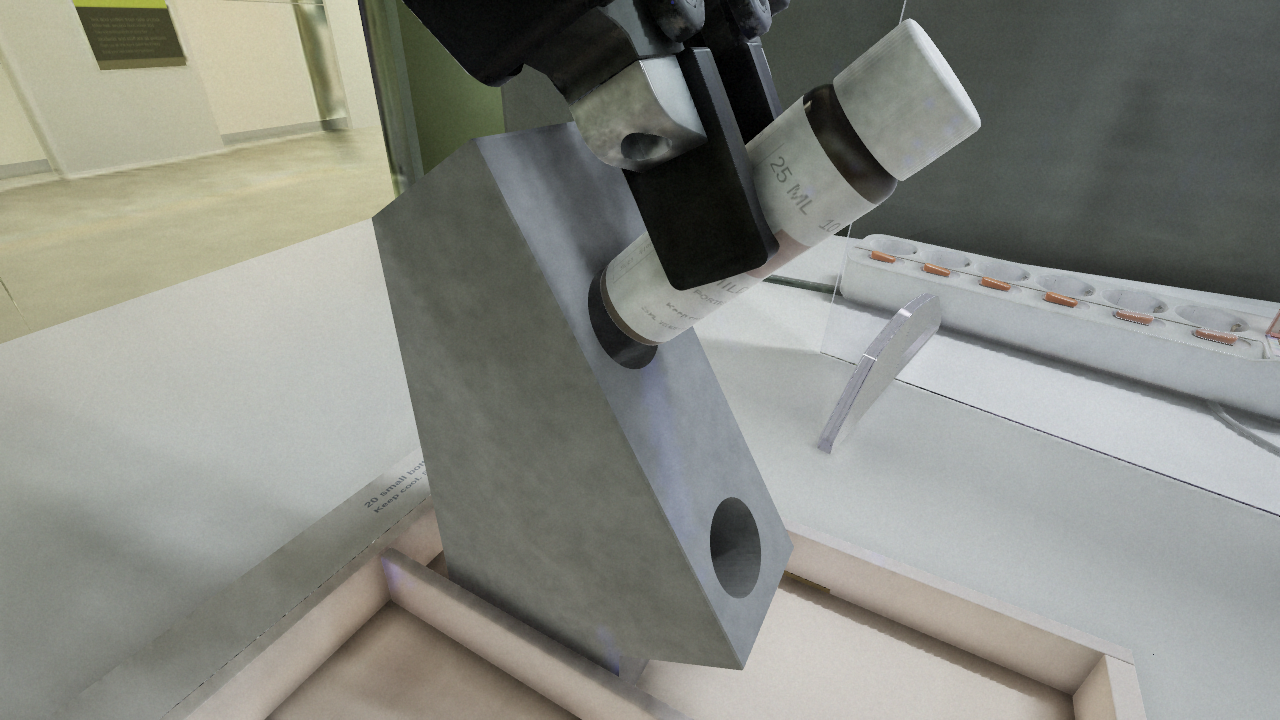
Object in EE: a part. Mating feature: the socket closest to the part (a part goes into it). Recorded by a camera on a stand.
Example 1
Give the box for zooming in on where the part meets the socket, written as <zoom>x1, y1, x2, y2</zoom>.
<zoom>500, 0, 1040, 540</zoom>
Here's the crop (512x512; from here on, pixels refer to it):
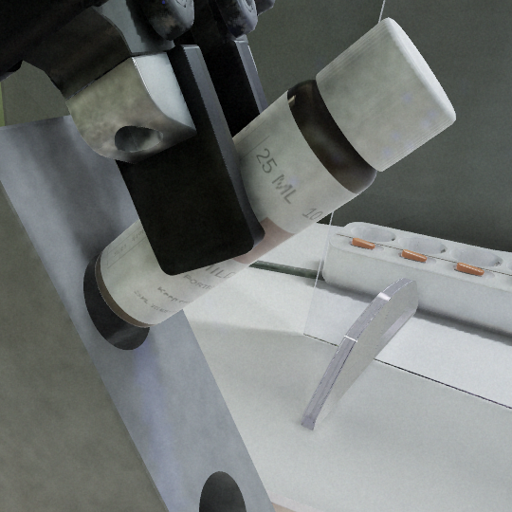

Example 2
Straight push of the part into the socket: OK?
No. Swing the part's rear end 13 deg toward the bottom of the picture and 2 deg to the far side, pivoting on its leading end. Move the part 2 mm toward the bottom of the picture. Then guide it straight in.
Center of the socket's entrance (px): [119, 300]
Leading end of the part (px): [128, 289]
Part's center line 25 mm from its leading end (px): [197, 237]
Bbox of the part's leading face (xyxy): [92, 250, 160, 329]
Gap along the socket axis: 4 mm
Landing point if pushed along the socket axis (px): [117, 293]
